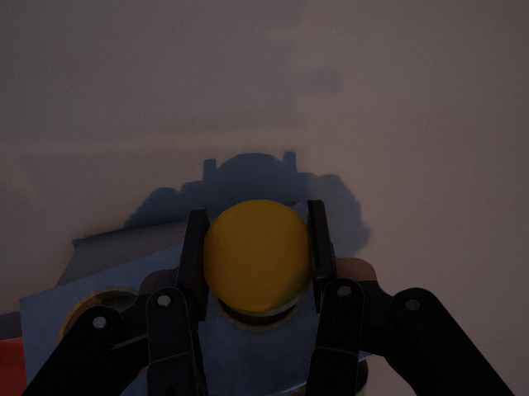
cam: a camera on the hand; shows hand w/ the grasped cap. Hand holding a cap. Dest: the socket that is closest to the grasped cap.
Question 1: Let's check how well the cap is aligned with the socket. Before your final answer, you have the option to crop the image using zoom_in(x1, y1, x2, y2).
zoom_in(130, 150, 360, 380)
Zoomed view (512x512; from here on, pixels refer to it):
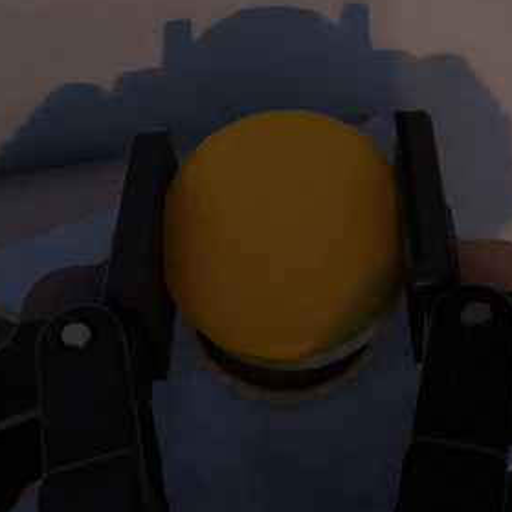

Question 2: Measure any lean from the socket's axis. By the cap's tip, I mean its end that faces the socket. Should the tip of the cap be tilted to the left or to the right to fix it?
The tip should be tilted to the left.

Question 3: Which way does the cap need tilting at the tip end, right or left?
Left

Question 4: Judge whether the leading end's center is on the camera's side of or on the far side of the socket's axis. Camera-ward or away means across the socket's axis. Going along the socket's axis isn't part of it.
camera's side

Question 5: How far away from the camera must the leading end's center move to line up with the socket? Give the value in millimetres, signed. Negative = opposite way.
5.1

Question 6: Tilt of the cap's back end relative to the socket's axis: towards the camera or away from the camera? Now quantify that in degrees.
towards, 5°

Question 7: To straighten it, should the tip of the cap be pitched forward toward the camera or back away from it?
The tip should be pitched forward toward the camera.
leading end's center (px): (291, 250)
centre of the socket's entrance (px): (285, 291)
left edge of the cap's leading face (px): (175, 259)
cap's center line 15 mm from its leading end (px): (284, 227)
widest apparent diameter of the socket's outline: 195 px
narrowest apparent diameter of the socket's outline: 189 px
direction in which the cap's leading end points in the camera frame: [0.08, 0.39, 0.92]
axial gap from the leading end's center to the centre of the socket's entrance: 40.8 mm
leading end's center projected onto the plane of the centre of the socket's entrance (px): (294, 313)
